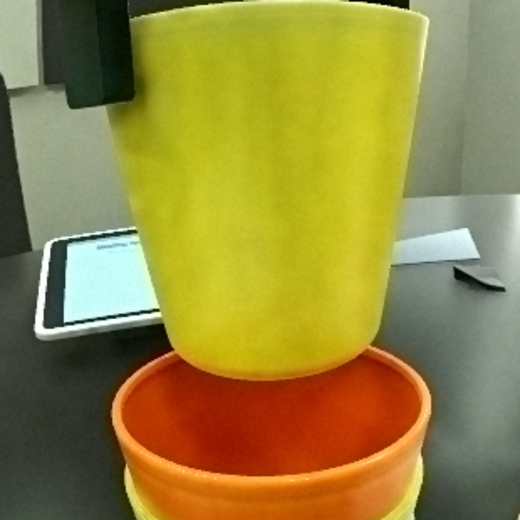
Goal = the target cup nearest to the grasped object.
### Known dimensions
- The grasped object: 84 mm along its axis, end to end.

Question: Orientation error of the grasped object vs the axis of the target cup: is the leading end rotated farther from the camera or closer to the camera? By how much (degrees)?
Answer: Farther, 3 degrees
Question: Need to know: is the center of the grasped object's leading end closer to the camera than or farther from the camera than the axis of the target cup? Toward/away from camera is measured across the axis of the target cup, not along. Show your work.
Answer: Leading end at (274, 338), target cup at (270, 388)
Gap along the axis ≈ 4.2 mm
Pushed straight in, it lands at (274, 352)
Its miss has a component of 35.8 px farther from the camera
Scale that way ≈ 1.6 px/mm
Offset = 35.8 / 1.6 = 22.4 mm
Answer: Farther
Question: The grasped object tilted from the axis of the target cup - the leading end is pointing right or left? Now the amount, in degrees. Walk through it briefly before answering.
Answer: Leading end at (274, 338)
50 mm back along its center line: (264, 156)
If it were straight, that would be at (271, 154)
The difference has a component of 6.3 px left
At about 4.08 px/mm, that's 6.3 / 4.08 = 1.5 mm
Its upper end leans asin(1.5 / 50) = 2° that way, so its leading end points right
Answer: Right, 2 degrees
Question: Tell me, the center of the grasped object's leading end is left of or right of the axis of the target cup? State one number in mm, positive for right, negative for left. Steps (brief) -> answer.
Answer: Leading end at (274, 338), target cup at (270, 388)
Gap along the axis ≈ 4.2 mm
Pushed straight in, it lands at (274, 352)
Its miss has a component of 4.9 px right
Scale that way ≈ 3.84 px/mm
Offset = 4.9 / 3.84 = 1.3 mm
Answer: 1.3
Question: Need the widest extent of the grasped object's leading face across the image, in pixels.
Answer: 189 px
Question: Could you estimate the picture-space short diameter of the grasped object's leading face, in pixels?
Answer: 81 px
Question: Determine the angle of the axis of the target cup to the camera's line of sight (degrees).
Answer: 64 degrees
